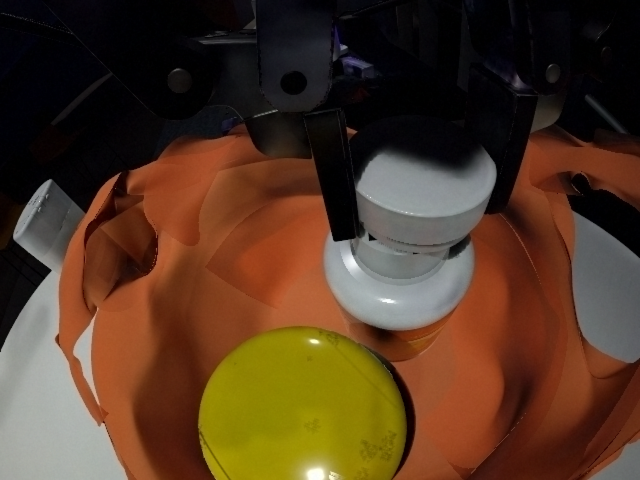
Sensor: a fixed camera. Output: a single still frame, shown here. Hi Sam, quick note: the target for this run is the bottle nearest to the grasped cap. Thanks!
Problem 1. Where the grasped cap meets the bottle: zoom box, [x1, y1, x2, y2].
[280, 60, 520, 300]
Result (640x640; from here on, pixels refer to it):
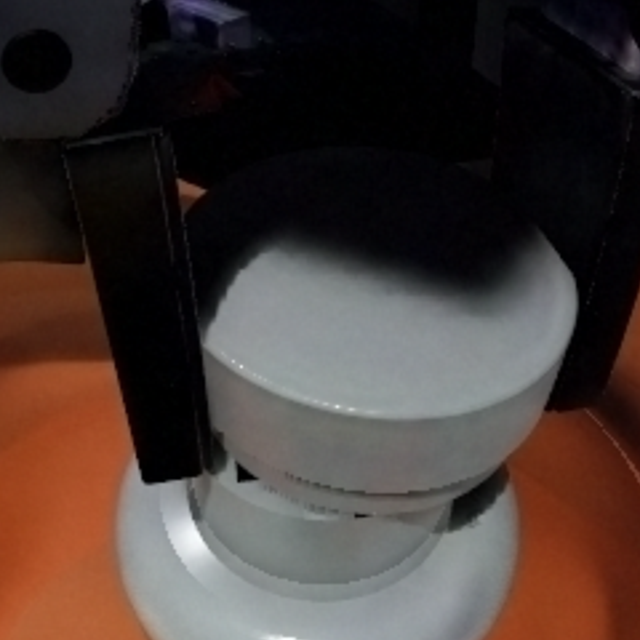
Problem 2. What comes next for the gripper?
Shift the grasped cap 4.1 mm left and 2.2 mm closer to the camera. Then guide it straight on.
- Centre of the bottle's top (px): (324, 393)
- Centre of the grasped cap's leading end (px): (362, 370)
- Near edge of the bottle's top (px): (311, 520)
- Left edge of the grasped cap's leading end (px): (198, 357)
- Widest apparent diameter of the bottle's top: 291 px
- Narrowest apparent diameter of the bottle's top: 225 px
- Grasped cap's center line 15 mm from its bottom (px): (373, 263)
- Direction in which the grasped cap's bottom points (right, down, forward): [0.18, 0.56, 0.81]
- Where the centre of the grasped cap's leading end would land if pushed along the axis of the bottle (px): (362, 380)
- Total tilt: 1°
